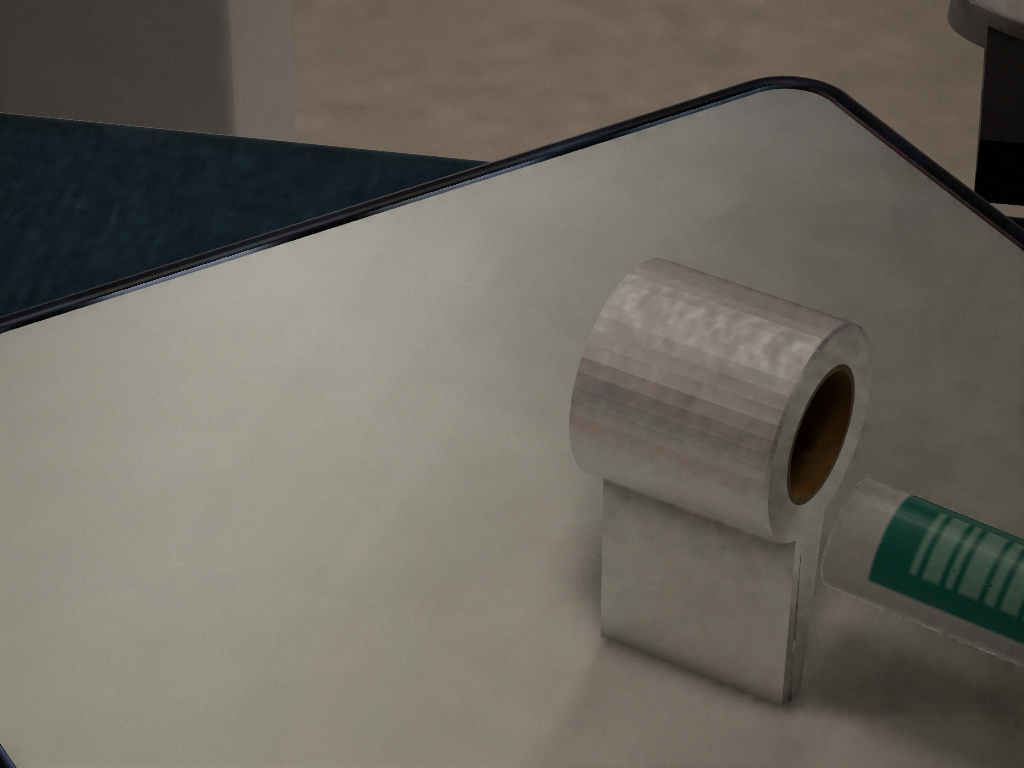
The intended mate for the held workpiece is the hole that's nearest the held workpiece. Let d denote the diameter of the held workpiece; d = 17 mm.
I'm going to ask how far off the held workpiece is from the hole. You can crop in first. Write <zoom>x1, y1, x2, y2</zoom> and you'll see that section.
<zoom>614, 310, 1024, 720</zoom>
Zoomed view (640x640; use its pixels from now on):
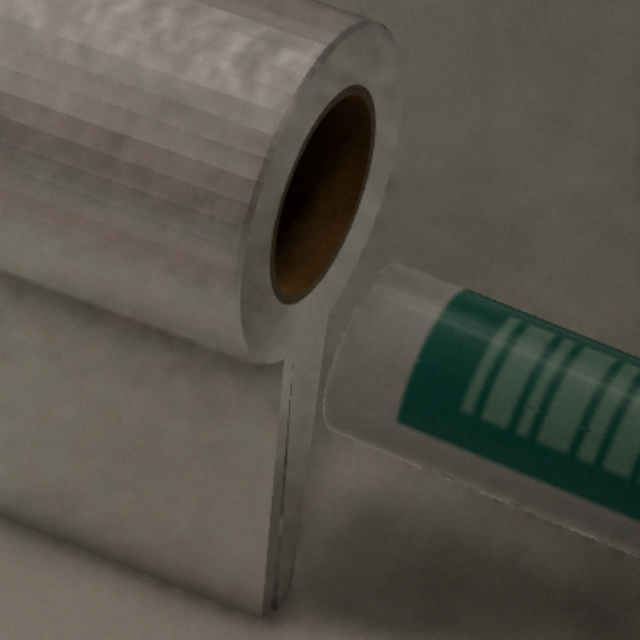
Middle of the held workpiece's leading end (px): [361, 344]
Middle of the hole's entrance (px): [323, 195]
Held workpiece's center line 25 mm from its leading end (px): [607, 444]
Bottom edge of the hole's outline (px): [287, 294]
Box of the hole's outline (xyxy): [274, 95, 371, 294]
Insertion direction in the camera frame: [-0.86, -0.31, 0.42]
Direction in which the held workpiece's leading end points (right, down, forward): [-0.86, -0.35, 0.36]
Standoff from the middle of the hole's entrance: 8.0 mm
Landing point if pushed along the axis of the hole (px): [285, 316]
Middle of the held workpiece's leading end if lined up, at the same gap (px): [400, 222]
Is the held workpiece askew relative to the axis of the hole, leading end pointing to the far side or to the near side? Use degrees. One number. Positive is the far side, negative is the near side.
-3.4
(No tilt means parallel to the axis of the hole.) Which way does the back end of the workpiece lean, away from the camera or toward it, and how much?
Away from the camera, 3.4 degrees.
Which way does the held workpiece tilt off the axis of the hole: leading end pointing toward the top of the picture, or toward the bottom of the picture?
Up
